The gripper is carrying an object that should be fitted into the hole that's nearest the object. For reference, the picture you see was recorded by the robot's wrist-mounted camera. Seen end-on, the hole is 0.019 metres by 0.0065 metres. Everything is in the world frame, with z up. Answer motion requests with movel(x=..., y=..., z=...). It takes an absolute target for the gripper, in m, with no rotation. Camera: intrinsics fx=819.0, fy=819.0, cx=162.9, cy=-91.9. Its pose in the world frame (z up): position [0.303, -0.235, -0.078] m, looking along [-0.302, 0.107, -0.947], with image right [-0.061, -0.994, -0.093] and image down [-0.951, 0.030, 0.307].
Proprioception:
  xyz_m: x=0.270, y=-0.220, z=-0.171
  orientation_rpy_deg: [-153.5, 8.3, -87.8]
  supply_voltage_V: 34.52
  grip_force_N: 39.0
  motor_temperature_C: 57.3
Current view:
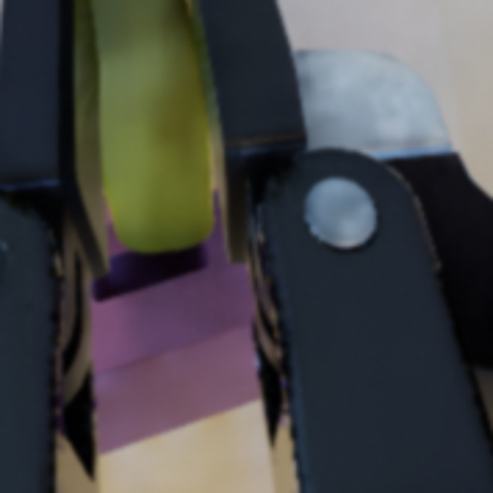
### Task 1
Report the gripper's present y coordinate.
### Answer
-0.220
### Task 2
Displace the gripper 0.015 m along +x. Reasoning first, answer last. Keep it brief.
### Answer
Now at x=0.270, y=-0.220, z=-0.171
Move by x=0.015, y=0.000, z=0.000
x: 0.270 + 0.015 = 0.285
y: -0.220 + 0.000 = -0.220
z: -0.171 + 0.000 = -0.171
Answer: movel(x=0.285, y=-0.220, z=-0.171)
